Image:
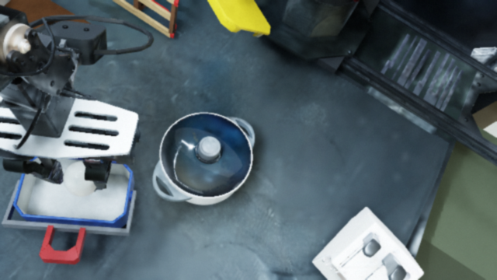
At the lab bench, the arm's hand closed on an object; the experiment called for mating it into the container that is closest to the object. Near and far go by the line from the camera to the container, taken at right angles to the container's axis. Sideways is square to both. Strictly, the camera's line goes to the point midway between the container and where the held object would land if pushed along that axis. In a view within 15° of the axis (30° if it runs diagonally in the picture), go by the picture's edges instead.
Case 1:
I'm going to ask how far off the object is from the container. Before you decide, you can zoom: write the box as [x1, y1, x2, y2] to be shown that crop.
[0, 30, 250, 280]
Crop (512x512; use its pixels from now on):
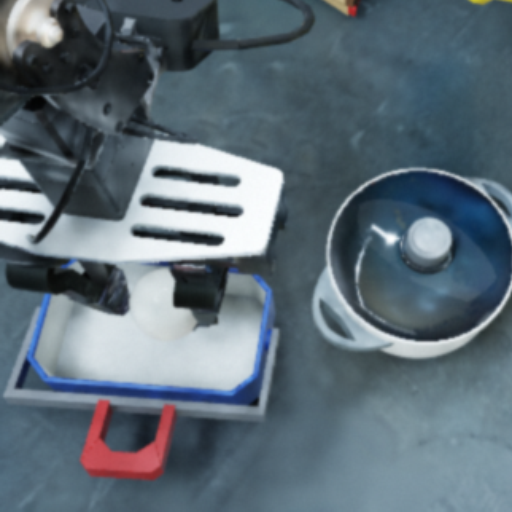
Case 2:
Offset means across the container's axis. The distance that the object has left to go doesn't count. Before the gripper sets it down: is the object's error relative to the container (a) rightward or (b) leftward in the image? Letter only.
a
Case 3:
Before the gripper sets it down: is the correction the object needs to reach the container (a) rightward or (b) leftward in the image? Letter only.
b
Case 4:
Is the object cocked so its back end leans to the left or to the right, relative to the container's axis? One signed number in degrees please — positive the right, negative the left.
-6
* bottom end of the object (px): (171, 308)
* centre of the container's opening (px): (154, 322)
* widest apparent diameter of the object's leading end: 75 px
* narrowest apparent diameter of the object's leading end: 63 px
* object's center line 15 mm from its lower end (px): (163, 299)
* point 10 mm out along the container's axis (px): (151, 317)
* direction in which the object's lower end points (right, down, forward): [-0.08, 0.41, 0.91]
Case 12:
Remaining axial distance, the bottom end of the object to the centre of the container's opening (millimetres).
Can't tell exactly from this far: roughly 0 to 52 mm. A closer look would settle it.
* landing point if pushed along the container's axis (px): (175, 315)
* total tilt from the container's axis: 7°
